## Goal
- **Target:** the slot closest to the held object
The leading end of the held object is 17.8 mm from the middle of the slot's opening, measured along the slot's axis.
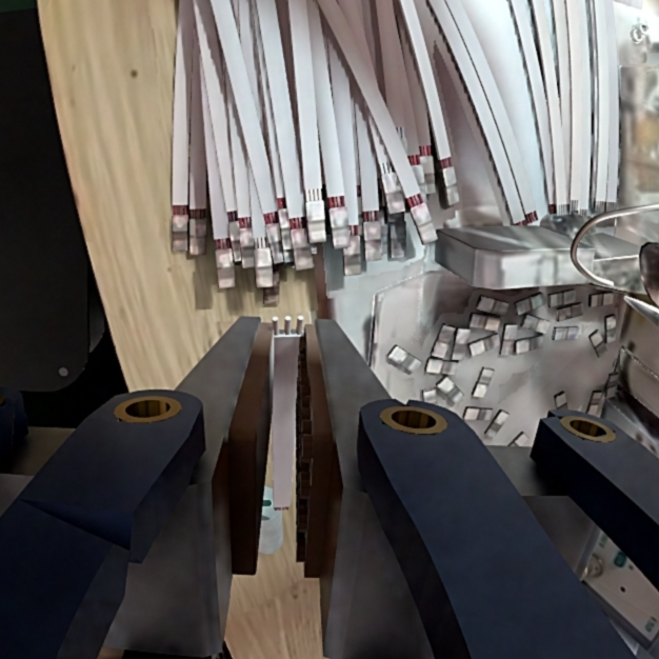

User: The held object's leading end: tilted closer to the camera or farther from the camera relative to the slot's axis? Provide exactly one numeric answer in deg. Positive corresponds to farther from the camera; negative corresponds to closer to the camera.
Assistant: 2

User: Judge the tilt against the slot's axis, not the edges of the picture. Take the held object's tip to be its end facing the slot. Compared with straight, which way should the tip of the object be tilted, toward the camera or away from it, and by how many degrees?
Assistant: Toward the camera, 2°

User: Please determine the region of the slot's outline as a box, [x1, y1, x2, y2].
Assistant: [253, 499, 271, 506]

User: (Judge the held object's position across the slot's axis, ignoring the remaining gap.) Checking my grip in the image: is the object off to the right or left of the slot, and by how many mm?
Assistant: Right, 7 mm

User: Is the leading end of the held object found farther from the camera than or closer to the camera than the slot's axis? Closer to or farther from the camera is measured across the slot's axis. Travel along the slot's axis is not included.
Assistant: Closer

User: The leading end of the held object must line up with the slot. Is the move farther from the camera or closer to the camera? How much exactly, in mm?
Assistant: Farther, 10 mm

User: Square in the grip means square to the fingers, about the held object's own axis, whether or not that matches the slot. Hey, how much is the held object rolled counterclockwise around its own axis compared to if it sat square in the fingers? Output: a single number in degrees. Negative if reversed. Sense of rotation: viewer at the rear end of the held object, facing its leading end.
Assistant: 6

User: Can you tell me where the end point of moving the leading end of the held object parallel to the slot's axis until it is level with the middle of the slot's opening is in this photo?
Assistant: (282, 523)

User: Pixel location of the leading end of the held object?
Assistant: (281, 508)

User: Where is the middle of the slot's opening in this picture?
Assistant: (262, 503)

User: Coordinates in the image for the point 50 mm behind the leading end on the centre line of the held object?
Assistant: (283, 454)

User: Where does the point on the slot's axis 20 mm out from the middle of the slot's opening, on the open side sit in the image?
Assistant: (260, 484)

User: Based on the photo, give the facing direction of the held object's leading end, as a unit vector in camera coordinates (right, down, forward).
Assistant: [-0.04, 0.45, 0.89]
